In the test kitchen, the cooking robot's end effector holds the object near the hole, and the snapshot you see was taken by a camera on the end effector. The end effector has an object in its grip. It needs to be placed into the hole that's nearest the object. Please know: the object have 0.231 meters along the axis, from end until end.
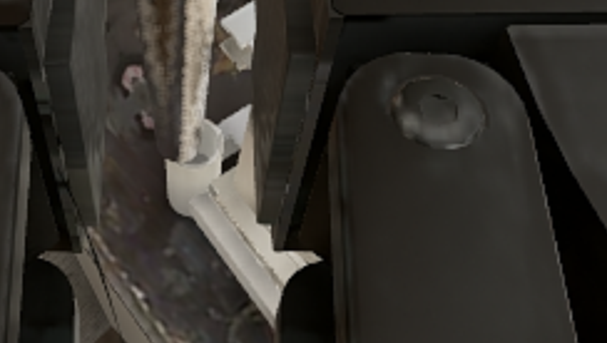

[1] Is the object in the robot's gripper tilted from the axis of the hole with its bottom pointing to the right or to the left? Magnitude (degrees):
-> 0°

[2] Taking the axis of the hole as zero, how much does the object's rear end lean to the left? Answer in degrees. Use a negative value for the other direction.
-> 0

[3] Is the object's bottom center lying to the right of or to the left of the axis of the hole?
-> Left

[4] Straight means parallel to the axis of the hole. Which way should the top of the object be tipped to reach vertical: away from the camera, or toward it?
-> away

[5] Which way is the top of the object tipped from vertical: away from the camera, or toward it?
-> toward
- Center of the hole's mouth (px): [194, 142]
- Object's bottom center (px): [178, 140]
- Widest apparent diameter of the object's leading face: 45 px
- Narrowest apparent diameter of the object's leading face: 44 px
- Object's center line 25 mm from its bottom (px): [178, 124]
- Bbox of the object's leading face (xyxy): [156, 119, 201, 162]
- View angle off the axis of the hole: 23°
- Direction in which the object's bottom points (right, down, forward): [0.11, 0.15, 0.98]
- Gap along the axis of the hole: 2 mm
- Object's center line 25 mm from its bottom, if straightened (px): [178, 109]
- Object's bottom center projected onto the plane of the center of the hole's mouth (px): [178, 142]
